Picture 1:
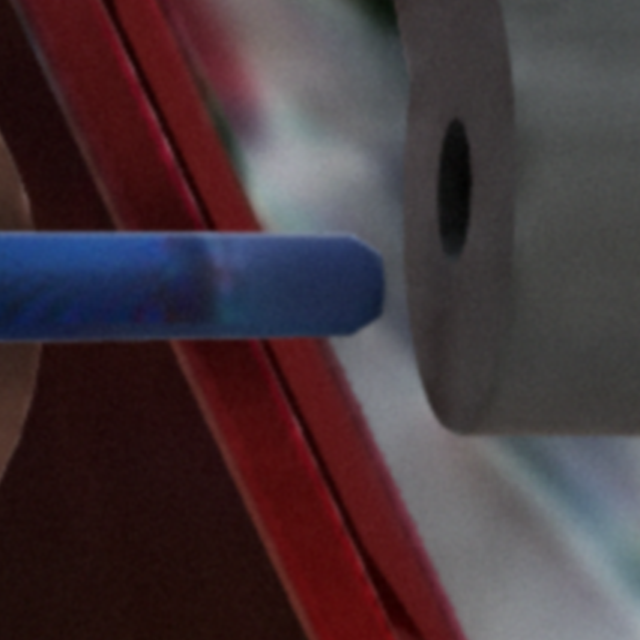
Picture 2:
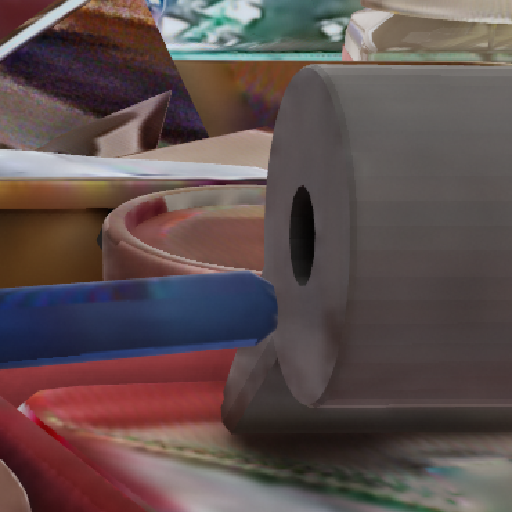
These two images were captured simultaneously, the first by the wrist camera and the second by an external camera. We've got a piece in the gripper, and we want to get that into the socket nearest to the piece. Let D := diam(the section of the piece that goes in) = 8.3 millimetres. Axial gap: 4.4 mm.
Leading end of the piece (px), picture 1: [380, 284]
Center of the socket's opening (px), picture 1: [453, 190]
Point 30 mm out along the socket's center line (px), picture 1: [55, 184]
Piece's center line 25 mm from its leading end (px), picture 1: [56, 287]
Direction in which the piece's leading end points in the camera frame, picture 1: [1.00, -0.01, 0.04]
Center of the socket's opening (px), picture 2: [301, 235]
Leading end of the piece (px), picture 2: [272, 306]
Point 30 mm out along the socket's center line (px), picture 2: [23, 235]
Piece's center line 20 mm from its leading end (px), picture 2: [80, 322]
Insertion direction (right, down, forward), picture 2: [1.00, 0.00, 0.07]
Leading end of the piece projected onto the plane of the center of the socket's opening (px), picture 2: [314, 306]
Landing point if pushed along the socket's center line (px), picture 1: [436, 285]
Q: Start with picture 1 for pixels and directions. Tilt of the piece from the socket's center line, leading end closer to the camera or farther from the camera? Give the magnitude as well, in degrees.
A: Closer, 5 degrees
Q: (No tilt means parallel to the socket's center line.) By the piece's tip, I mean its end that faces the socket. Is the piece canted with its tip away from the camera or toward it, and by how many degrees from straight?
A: Tip toward the camera, 5°
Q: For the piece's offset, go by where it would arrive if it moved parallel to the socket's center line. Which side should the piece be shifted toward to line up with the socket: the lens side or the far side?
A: the lens side
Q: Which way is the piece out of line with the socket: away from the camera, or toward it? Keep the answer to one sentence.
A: It is out of line away from the camera.
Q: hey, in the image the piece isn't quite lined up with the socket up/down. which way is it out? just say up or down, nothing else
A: down
